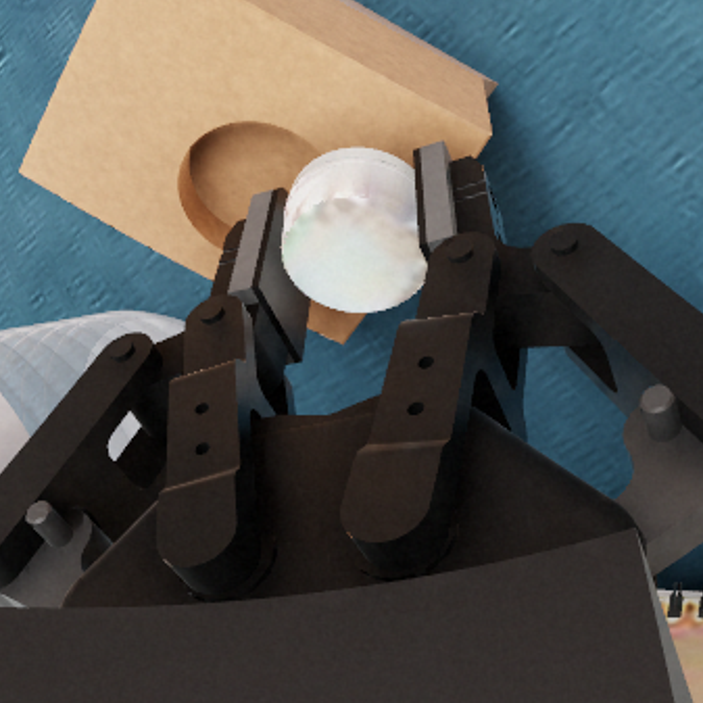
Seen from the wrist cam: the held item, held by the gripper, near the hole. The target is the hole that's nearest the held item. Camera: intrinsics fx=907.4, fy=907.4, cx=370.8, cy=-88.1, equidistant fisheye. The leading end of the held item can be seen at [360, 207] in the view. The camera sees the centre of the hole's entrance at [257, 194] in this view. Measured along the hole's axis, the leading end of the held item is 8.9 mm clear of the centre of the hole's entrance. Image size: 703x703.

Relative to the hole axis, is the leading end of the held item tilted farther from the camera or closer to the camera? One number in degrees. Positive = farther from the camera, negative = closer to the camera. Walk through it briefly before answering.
If it were straight, the held item would be seen about 30° from end-on
It's seen about 32° from end-on
Its back end leans 32 - 30 = 2° farther from the camera, so its leading end points closer to the camera
Answer: -2
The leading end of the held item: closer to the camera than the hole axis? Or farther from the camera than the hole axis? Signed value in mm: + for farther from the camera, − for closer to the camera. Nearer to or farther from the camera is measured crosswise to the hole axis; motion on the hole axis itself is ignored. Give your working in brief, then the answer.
Leading end at [360, 207], hole at [257, 194]
Gap along the axis ≈ 8.9 mm
Pushed straight in, it lands at [362, 188]
Its miss has a component of 29.5 px closer to the camera
Scale that way ≈ 3.7 px/mm
Offset = 29.5 / 3.7 = 8.0 mm
Answer: -8.0
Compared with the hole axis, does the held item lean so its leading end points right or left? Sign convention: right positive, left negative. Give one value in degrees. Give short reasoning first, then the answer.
Leading end at [360, 207]
10 mm back along its center line: [358, 232]
If it were straight, that would be at [357, 230]
The difference has a component of 1.4 px right
At about 4.72 px/mm, that's 1.4 / 4.72 = 0.3 mm
Its back end leans asin(0.3 / 10) = 2° that way, so its leading end points left
Answer: -2
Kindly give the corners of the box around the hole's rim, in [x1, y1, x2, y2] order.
[178, 121, 338, 261]
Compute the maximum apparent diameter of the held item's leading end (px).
142
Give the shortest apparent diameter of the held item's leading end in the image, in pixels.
116
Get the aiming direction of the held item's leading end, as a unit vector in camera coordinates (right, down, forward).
[0.03, -0.24, 0.97]
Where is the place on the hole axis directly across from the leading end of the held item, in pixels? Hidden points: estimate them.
[250, 213]
